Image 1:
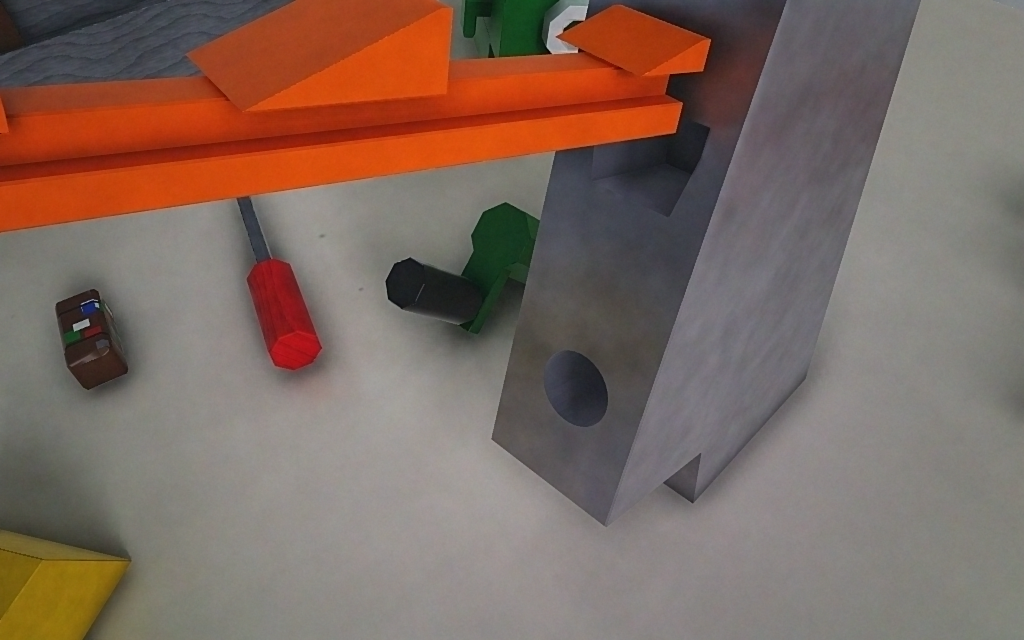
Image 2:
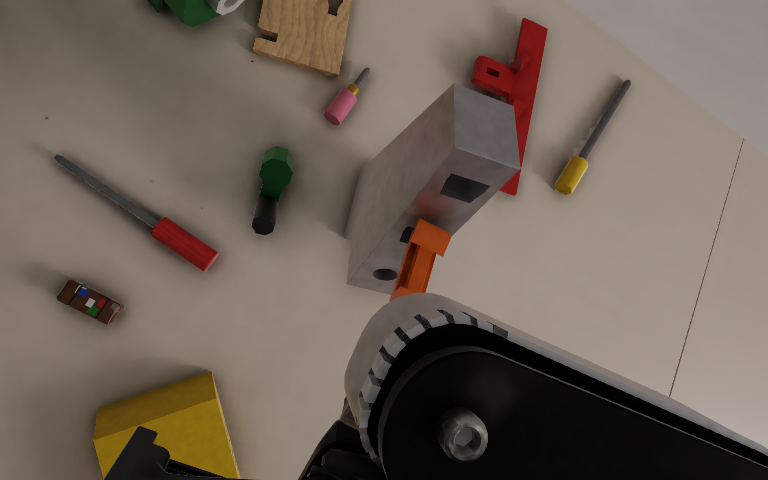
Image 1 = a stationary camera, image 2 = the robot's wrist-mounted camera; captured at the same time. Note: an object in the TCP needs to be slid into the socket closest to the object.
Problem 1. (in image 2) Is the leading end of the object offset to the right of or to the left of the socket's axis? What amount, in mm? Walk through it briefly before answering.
Leading end at (430, 232), socket at (418, 238)
Gap along the axis ≈ 4.2 mm
Pushed straight in, it lands at (430, 225)
Its miss has a component of 11.3 px to the right
Scale that way ≈ 1.78 px/mm
Offset = 11.3 / 1.78 = 6.3 mm
Answer: Right, 6.3 mm
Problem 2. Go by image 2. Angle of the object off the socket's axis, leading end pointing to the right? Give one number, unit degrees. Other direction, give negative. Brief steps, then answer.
Leading end at (430, 232)
30 mm back along its center line: (416, 278)
If it were straight, that would be at (429, 280)
The difference has a component of 13.2 px to the left
At about 1.94 px/mm, that's 13.2 / 1.94 = 6.8 mm
Its back end leans asin(6.8 / 30) = 13° that way, so its leading end points to the right
Answer: 13
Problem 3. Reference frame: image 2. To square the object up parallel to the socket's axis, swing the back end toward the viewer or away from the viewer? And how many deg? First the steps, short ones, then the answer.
Leading end at (430, 232)
30 mm back along its center line: (416, 278)
If it were straight, that would be at (429, 280)
The difference has a component of 0.4 px toward the viewer
At about 0.9 px/mm, that's 0.4 / 0.9 = 0.4 mm
Its back end leans asin(0.4 / 30) = 1° that way, so its leading end points away from the viewer
Answer: Away, 1°
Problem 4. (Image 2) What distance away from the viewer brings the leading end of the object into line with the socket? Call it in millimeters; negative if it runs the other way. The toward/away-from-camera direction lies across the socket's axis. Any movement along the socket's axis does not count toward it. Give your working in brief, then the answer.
Image 2: leading end at (430, 232), socket at (418, 238)
Image 1: leading end at (652, 70), socket at (641, 153)
Let g be the gap along the axis, d the offset away from image 2's camera, and s the offset to the right in image 2
s ≈ 6.4 mm
In image 2 it looks -3.5 mm out along the axis: 0.84 g + 0.54 d - 0.01 s = -3.5
In image 1 it looks -12.4 mm across the axis (down is positive): 1.0 d + 0.09 s = -12.4
Solving: g = 4.3 mm, d = -13.0 mm
Answer: 13.0
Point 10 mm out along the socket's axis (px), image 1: (607, 161)
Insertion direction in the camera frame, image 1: [0.67, -0.27, 0.70]
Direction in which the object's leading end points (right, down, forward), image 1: [0.82, -0.23, 0.53]
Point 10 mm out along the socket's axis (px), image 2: (418, 253)
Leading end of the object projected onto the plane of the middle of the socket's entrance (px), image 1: (666, 69)
